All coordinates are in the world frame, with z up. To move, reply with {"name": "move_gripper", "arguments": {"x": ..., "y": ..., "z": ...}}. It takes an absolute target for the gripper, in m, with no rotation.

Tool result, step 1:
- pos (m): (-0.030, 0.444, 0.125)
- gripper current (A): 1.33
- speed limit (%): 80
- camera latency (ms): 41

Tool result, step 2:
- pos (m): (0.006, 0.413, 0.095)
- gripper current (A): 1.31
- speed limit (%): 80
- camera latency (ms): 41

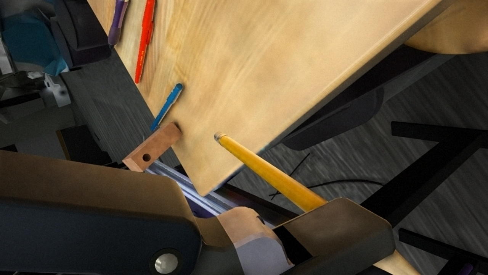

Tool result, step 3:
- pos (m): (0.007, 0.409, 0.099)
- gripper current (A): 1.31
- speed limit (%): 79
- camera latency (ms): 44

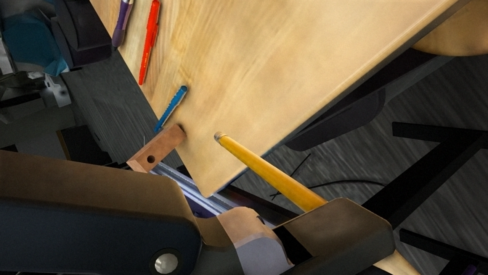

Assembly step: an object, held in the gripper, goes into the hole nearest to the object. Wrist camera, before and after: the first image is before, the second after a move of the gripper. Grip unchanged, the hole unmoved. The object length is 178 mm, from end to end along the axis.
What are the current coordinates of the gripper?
(0.007, 0.409, 0.099)

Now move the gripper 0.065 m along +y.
{"name": "move_gripper", "arguments": {"x": 0.007, "y": 0.474, "z": 0.099}}
